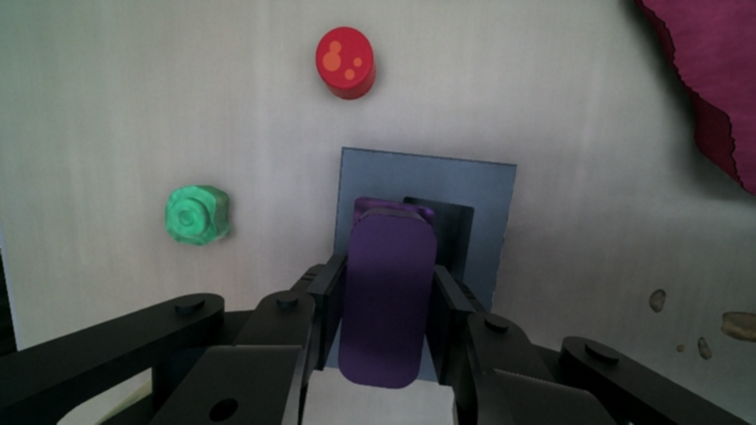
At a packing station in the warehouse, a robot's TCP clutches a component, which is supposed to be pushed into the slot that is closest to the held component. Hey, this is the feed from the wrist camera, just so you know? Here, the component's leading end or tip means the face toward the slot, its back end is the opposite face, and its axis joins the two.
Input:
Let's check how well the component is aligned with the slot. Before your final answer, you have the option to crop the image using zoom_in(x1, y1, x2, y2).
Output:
zoom_in(240, 130, 520, 410)
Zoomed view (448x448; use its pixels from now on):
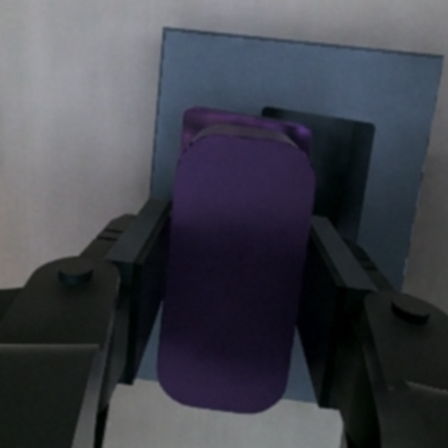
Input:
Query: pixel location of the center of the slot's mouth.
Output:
(303, 222)
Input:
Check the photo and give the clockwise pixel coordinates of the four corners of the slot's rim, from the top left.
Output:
(262, 106), (376, 118), (342, 331), (236, 317)
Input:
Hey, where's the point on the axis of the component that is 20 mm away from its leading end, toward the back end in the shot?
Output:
(233, 250)
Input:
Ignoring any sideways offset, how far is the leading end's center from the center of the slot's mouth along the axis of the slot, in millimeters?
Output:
1.4 mm
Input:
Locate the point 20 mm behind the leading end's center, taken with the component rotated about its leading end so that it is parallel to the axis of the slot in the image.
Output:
(232, 251)
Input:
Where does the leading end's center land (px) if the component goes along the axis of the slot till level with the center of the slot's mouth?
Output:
(233, 219)
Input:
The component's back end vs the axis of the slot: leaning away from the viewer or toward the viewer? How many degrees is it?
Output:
0°
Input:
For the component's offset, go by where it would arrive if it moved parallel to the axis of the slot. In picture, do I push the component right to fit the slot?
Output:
Yes
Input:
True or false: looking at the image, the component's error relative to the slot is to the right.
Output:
False
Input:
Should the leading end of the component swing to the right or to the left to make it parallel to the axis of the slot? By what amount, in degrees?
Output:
1° right
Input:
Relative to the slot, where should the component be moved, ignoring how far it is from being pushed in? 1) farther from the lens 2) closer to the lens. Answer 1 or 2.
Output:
1
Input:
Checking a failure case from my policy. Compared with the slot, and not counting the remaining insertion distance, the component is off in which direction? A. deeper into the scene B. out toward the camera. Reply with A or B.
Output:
B
